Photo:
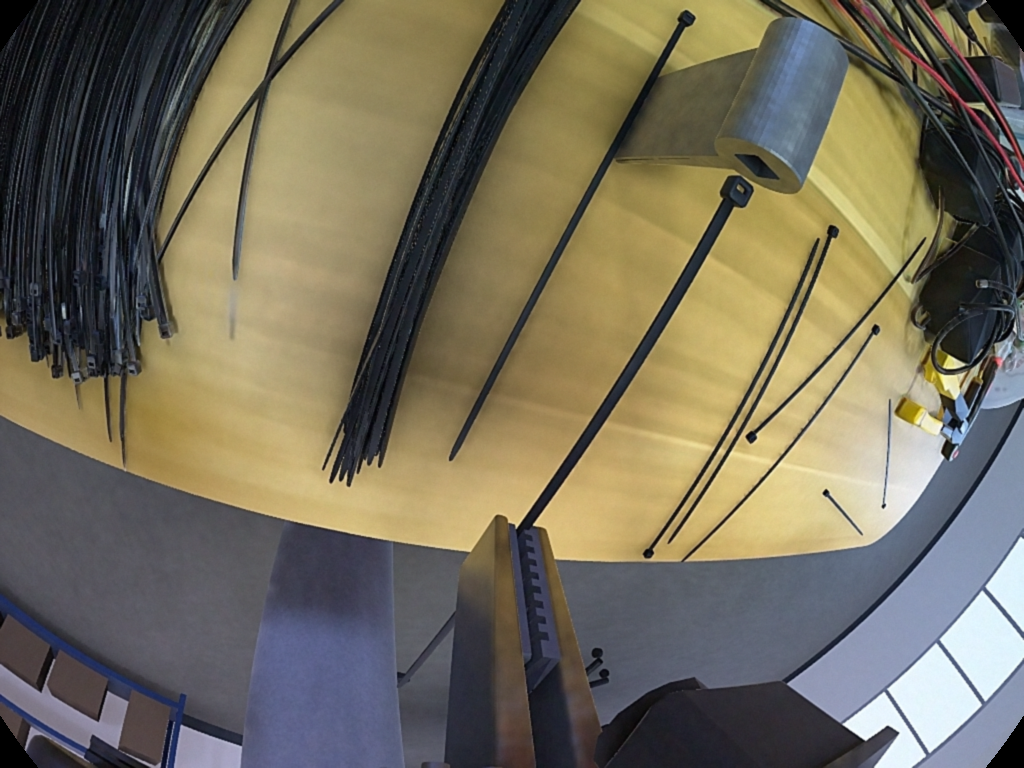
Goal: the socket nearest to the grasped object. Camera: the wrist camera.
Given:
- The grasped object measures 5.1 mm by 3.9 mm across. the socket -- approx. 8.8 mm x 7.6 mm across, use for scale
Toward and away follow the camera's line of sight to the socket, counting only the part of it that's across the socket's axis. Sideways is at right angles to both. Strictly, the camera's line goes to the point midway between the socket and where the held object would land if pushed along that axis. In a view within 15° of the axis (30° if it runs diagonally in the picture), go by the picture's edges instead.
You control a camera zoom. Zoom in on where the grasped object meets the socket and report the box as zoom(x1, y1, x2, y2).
zoom(660, 70, 850, 260)
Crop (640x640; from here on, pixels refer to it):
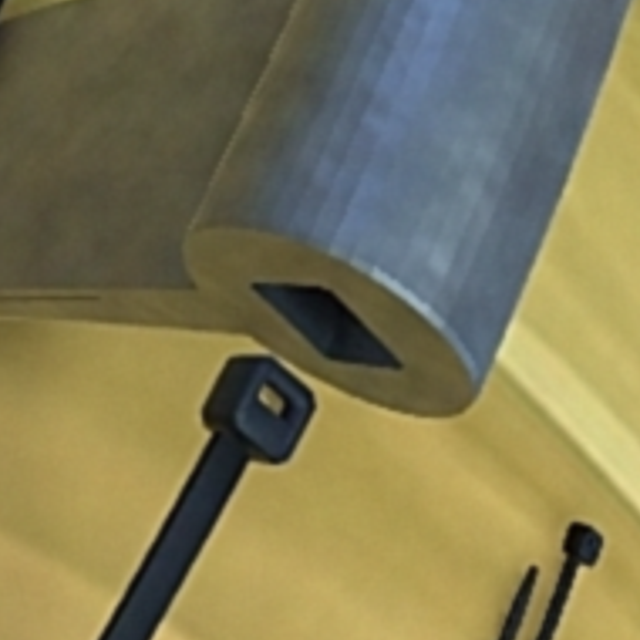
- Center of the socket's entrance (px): [327, 325]
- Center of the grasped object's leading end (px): [277, 373]
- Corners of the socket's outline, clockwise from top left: [245, 282], [327, 286], [408, 371], [327, 360]
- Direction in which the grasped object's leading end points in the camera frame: [0.46, -0.82, -0.34]
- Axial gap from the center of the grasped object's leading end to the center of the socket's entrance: 6.1 mm
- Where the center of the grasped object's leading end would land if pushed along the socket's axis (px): [315, 292]
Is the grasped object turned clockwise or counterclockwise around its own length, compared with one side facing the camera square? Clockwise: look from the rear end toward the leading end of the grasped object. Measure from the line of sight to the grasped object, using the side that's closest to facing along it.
Clockwise
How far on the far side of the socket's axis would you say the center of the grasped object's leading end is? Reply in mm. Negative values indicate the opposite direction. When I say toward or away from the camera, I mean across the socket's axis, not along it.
-3.9
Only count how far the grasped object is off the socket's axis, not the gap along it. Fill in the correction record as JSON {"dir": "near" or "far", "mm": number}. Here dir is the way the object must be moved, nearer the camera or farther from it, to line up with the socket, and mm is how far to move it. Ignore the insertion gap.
{"dir": "far", "mm": 3.9}
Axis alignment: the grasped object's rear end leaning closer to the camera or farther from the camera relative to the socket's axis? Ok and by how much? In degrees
0°
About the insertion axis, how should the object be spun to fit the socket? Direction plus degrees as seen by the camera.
CW 7°
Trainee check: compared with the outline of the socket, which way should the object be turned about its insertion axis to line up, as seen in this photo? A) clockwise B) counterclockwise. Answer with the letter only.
A
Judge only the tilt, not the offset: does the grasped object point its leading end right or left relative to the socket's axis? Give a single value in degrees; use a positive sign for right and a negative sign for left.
2
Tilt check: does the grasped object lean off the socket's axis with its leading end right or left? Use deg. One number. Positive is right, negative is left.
2
